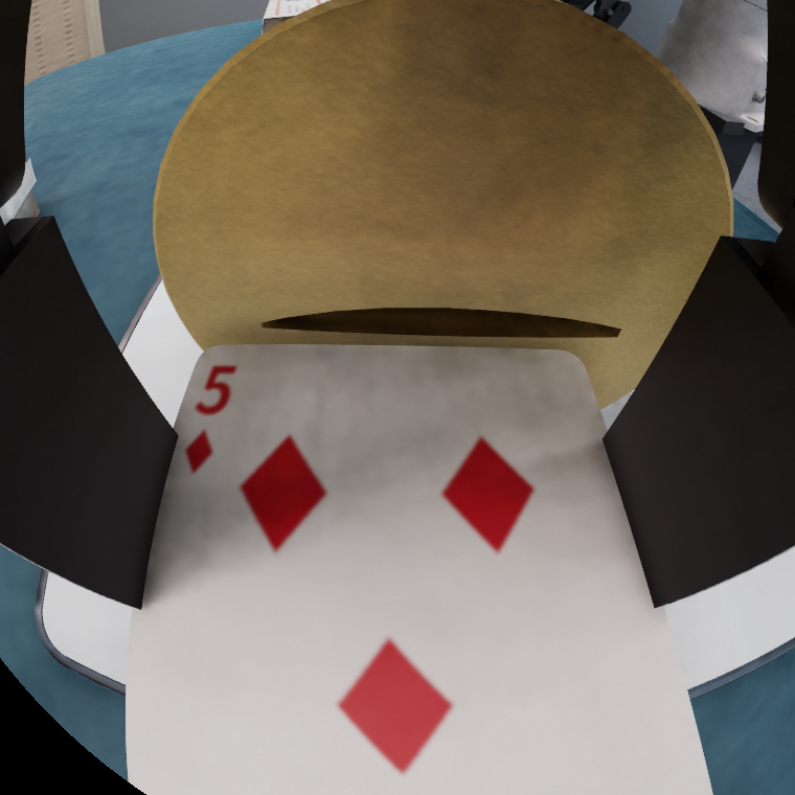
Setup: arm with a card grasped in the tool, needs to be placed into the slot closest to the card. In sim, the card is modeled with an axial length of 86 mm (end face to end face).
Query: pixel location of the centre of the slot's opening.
(444, 322)
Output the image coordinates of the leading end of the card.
(386, 349)
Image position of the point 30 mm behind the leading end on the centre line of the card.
(385, 580)
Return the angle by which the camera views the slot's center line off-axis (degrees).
49°
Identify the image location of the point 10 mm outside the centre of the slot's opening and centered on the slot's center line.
(446, 377)
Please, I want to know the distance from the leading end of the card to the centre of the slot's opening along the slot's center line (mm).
8 mm
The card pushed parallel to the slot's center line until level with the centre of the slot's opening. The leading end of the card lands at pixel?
(390, 307)
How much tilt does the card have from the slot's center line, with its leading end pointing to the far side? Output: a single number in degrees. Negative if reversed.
3
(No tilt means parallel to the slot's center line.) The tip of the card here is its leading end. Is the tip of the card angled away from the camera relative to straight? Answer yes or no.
yes
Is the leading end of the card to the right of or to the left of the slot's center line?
left
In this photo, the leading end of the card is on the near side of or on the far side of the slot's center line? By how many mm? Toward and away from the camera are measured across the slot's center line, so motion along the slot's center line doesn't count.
near side, 3 mm
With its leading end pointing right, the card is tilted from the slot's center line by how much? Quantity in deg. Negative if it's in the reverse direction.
-2
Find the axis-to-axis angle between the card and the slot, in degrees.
4°
